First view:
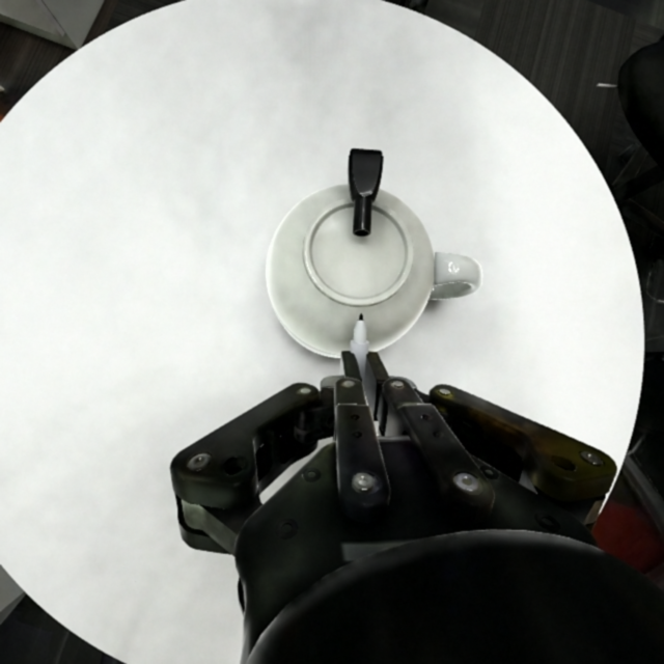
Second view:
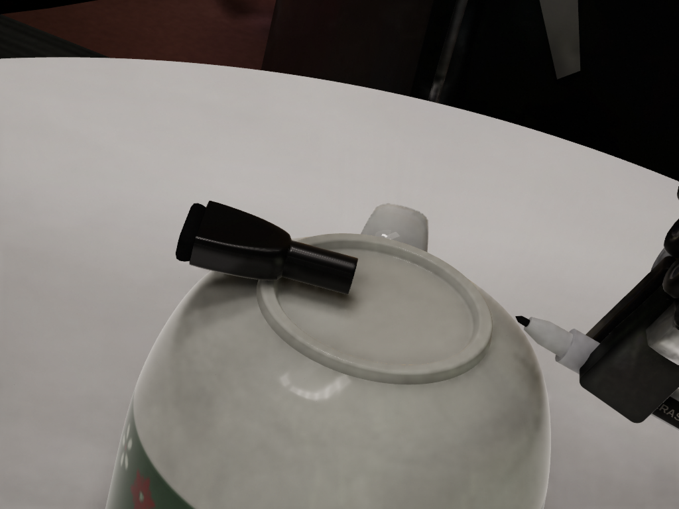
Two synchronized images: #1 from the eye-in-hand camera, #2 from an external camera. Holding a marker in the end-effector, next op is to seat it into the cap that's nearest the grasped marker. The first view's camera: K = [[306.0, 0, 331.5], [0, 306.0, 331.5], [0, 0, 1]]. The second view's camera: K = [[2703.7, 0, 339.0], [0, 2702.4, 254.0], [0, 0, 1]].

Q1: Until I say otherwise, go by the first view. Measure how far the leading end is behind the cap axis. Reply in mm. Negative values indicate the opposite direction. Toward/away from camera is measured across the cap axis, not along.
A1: 0.3

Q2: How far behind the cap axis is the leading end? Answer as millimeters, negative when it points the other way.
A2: 0.3

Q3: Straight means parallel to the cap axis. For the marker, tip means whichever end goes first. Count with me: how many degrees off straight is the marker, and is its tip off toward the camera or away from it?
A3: 19 degrees, toward the camera.

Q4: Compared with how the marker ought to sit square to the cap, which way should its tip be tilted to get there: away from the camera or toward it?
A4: Away from the camera

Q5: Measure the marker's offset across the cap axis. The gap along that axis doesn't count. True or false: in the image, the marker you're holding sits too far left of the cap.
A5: False

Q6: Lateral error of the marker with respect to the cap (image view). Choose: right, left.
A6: Right
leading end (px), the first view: (361, 312)
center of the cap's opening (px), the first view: (361, 233)
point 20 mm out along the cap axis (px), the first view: (359, 268)
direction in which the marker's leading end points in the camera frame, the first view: [0.03, -0.97, -0.23]
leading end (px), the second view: (515, 316)
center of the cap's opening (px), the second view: (353, 276)
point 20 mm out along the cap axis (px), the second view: (426, 296)
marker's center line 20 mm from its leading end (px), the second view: (578, 352)
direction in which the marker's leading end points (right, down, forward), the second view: [-0.85, -0.49, -0.19]
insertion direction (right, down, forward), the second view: [-0.96, -0.26, 0.02]
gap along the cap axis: 44.2 mm
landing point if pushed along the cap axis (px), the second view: (354, 272)
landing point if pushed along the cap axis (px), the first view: (365, 233)

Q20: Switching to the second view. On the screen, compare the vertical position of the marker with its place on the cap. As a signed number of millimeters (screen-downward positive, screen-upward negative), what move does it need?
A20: +1.1 mm
